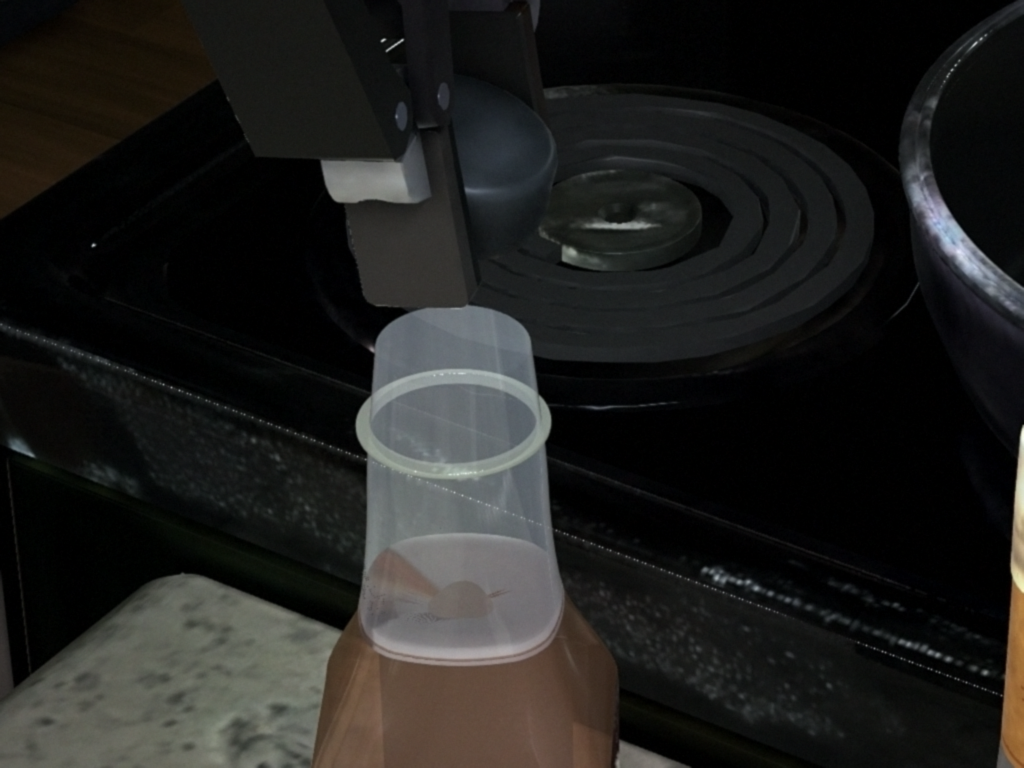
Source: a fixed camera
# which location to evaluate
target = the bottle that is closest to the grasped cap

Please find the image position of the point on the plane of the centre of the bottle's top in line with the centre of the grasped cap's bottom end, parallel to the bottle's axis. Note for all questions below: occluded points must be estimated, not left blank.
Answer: [446, 350]
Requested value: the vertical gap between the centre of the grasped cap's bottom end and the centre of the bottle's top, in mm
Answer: 35.0
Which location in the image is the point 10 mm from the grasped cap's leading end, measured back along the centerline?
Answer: [454, 154]
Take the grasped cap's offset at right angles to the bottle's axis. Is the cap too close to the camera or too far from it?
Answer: Too close
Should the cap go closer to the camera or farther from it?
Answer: Farther
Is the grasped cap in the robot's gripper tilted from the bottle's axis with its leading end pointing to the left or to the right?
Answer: left
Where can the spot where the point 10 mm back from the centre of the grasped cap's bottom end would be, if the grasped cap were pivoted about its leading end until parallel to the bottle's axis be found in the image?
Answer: [439, 149]
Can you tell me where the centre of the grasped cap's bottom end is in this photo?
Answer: [441, 195]
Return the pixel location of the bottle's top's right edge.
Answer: [532, 340]
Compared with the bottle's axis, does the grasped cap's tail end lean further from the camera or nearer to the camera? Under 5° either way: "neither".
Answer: nearer
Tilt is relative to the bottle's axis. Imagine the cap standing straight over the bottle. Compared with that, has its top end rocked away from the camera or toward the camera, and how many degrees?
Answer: Toward the camera, 8 degrees.
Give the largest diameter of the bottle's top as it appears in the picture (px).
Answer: 157
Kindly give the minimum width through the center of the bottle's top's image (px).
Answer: 83
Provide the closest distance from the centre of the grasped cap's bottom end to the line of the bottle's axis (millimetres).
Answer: 2.9
